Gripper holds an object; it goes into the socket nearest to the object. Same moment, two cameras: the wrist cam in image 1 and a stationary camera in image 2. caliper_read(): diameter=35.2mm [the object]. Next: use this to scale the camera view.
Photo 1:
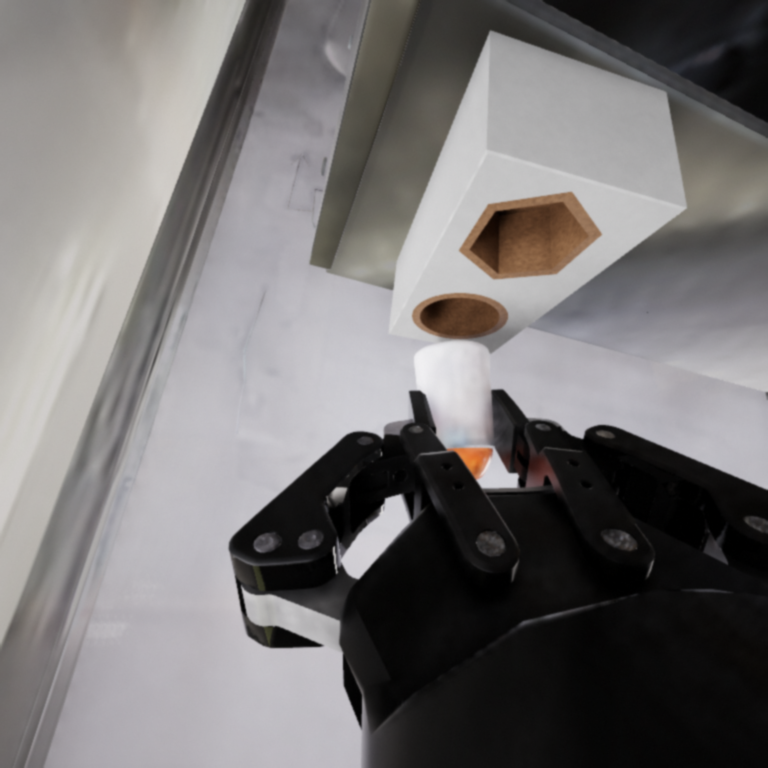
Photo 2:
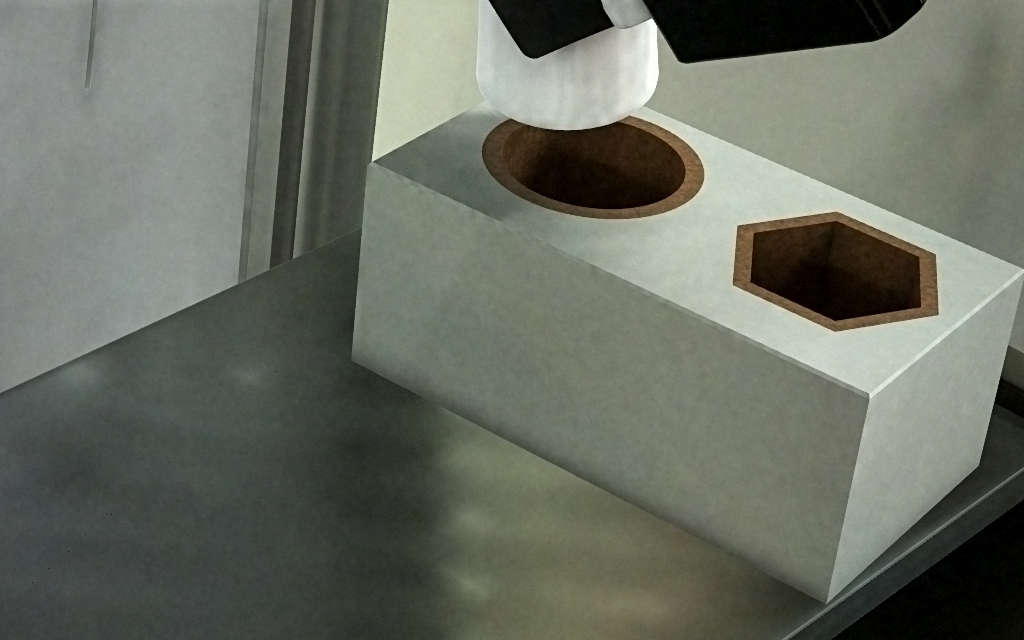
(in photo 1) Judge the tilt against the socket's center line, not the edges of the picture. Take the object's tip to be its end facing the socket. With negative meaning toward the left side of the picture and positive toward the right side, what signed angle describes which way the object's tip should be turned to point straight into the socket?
+7°

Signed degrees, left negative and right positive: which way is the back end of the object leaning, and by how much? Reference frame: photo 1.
+7°

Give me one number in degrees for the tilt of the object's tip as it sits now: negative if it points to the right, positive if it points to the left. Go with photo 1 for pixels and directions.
+7°

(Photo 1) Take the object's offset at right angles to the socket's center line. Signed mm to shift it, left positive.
-2.9 mm

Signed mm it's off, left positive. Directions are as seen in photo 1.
2.9 mm

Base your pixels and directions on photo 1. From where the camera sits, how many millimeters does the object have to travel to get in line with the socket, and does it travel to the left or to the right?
2.9 mm, to the right

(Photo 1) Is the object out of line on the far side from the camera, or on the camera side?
On the far side from the camera, 7.7 mm.

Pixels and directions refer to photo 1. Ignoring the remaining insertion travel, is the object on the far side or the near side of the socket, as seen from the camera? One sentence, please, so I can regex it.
It is on the far side.

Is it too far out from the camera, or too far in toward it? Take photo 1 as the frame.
Too far out from the camera, 7.7 mm.

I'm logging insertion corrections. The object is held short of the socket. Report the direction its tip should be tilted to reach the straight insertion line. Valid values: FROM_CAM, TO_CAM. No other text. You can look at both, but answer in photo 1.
FROM_CAM

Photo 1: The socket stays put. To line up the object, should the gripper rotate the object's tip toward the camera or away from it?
Rotate the tip 5° away from the camera.

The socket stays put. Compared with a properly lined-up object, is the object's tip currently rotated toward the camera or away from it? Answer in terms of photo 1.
The tip is rotated 5° toward the camera.
